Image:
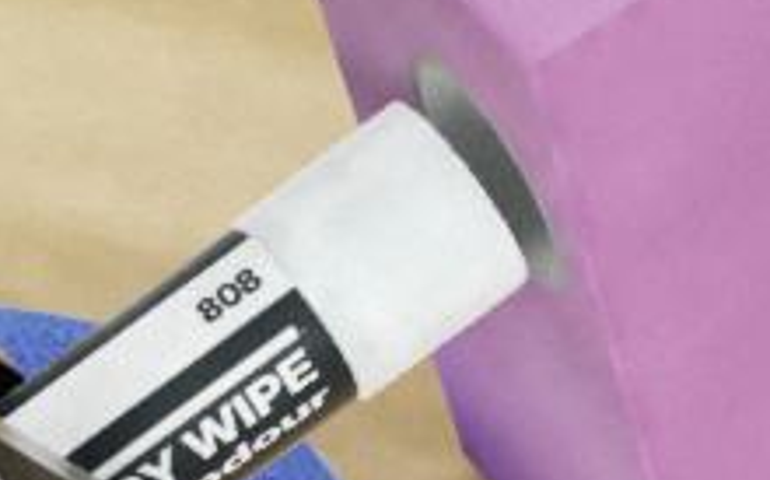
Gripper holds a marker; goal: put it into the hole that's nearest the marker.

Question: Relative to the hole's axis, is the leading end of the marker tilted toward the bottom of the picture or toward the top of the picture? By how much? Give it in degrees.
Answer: up, 5°
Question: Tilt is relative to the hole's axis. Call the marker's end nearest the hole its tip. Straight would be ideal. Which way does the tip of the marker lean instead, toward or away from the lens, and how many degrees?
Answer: Toward the lens, 3°
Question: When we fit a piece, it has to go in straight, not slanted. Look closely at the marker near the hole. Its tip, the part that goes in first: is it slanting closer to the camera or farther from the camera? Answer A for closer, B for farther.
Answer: A
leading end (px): [461, 190]
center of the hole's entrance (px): [487, 171]
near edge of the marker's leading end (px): [478, 180]
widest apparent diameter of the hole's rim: 244 px
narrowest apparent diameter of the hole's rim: 56 px
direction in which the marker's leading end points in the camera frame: [0.79, -0.59, 0.15]
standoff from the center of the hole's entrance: 2.6 mm
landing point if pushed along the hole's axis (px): [488, 173]
